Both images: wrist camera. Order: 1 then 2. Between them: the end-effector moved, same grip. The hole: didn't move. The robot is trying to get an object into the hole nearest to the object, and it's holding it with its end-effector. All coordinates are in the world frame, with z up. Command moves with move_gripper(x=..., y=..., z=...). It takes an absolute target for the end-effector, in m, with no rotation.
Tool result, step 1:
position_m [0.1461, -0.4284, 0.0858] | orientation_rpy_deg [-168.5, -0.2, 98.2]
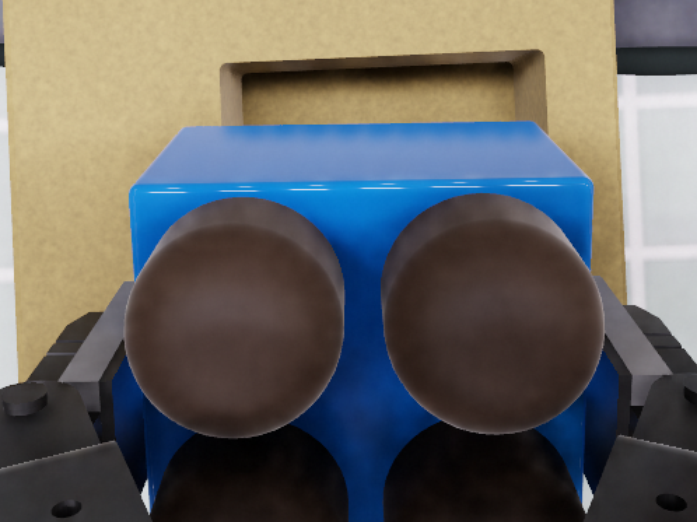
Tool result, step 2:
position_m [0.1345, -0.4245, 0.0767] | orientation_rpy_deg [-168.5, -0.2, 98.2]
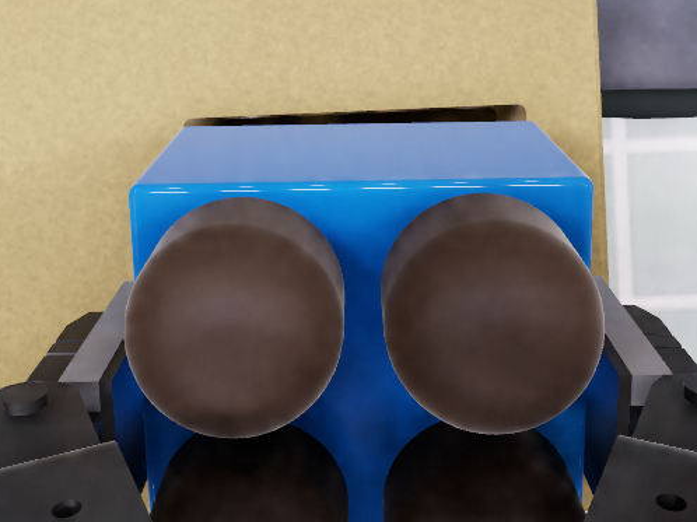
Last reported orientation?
[-168.5, -0.2, 98.2]
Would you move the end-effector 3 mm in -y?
move_gripper(x=0.1345, y=-0.4275, z=0.0767)
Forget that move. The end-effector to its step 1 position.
move_gripper(x=0.1461, y=-0.4284, z=0.0858)
